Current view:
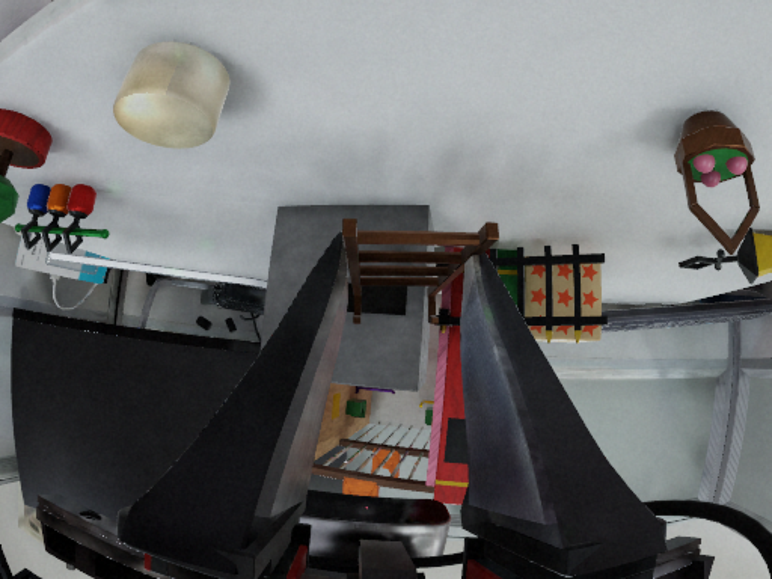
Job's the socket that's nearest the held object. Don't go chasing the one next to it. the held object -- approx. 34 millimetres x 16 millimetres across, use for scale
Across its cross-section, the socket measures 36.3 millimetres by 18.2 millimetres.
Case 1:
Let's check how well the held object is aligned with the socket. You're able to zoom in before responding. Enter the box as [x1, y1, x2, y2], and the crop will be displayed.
[280, 170, 600, 490]
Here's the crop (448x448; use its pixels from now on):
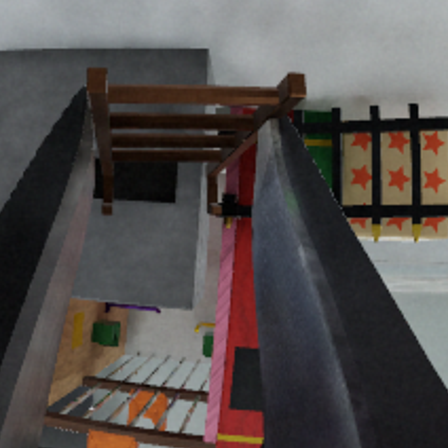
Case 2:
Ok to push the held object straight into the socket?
Not yet. Swing the held object's rear end 13° left, pivoting on its leading end. Twist it 5° clockwise, as seen from its rear end. Shift the held object 14 mm left and 7 mm toward the top of the picture. Then push it straight in.
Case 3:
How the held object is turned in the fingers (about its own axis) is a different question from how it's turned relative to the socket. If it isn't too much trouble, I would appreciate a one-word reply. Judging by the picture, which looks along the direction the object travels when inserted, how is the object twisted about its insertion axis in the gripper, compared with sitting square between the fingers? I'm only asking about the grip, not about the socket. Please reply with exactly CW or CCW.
CCW
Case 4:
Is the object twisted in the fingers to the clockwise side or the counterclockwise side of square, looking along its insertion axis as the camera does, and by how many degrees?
the counterclockwise side, 5 degrees
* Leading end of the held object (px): (159, 189)
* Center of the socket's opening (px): (122, 172)
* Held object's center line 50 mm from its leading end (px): (178, 157)
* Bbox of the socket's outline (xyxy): [67, 143, 179, 203]
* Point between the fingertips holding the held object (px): (186, 104)
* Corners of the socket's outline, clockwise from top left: (73, 143), (179, 147), (175, 203), (67, 196)
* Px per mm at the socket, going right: 3.0
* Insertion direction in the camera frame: [0.18, 0.16, 0.97]
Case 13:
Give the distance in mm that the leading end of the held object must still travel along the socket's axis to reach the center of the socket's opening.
Hard to tell from this far: about 0 to 16 mm. A closer look would help.
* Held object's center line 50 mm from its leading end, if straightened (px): (123, 161)
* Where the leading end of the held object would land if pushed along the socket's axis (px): (165, 193)
